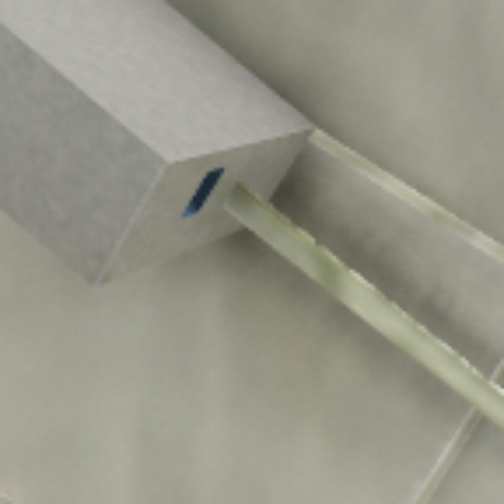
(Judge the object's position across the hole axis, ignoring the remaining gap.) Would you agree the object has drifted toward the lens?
No
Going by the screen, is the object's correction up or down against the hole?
The correction is down on the screen.
